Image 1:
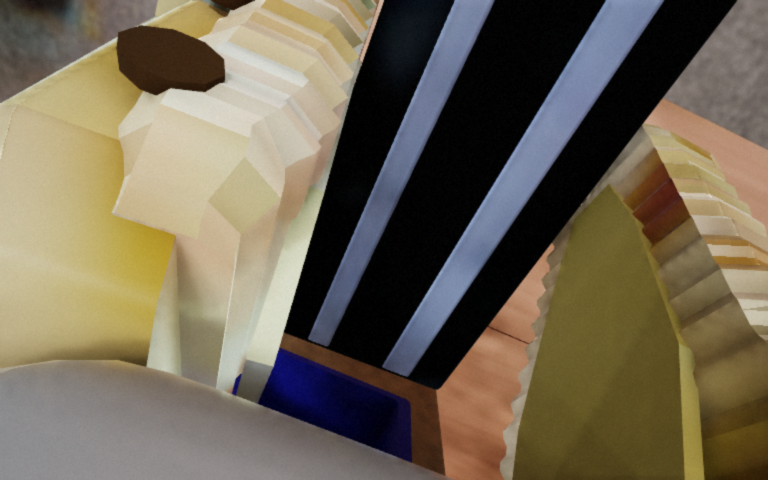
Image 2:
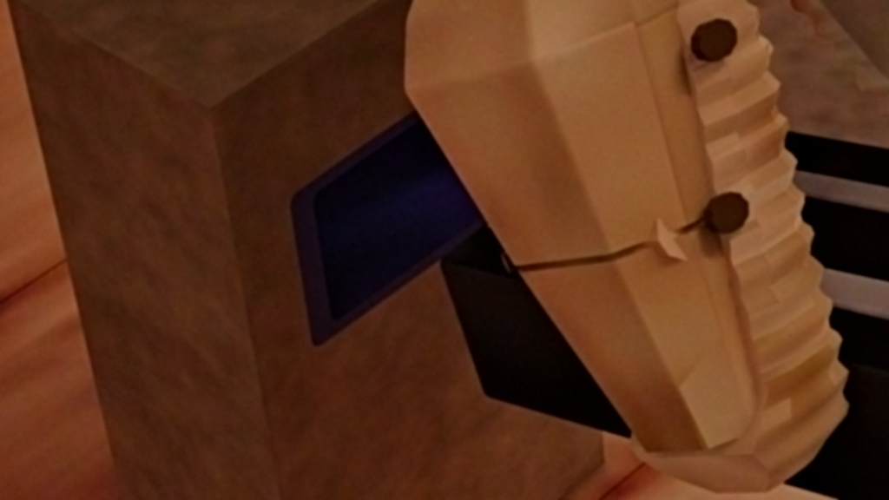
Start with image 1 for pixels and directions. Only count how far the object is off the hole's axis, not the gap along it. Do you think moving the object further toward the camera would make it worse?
Yes
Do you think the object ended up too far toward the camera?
Yes
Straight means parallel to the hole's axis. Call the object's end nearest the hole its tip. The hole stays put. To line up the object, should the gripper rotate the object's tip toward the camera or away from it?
Rotate the tip 16° toward the camera.
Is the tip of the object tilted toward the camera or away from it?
away
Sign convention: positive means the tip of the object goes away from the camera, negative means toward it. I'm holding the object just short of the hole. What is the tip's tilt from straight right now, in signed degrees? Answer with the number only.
16
